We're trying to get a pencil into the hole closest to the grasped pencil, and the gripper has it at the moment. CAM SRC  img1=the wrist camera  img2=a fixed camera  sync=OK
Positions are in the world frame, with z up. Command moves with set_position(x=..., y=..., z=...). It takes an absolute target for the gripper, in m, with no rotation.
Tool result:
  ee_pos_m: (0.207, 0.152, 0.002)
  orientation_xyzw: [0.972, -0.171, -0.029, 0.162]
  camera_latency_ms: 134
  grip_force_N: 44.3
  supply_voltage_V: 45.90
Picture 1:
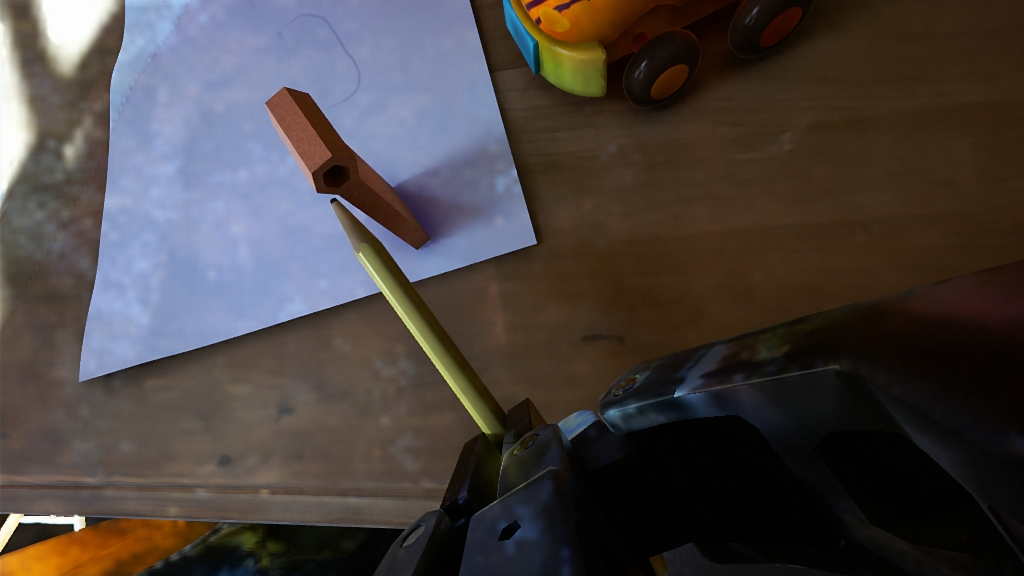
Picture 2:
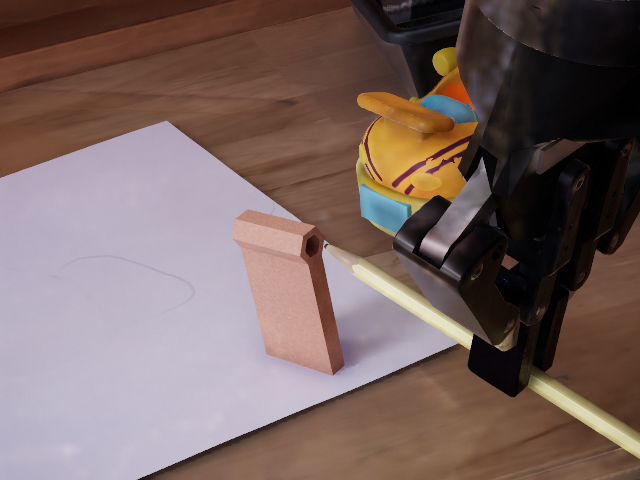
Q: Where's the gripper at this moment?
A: (0.207, 0.152, 0.002)
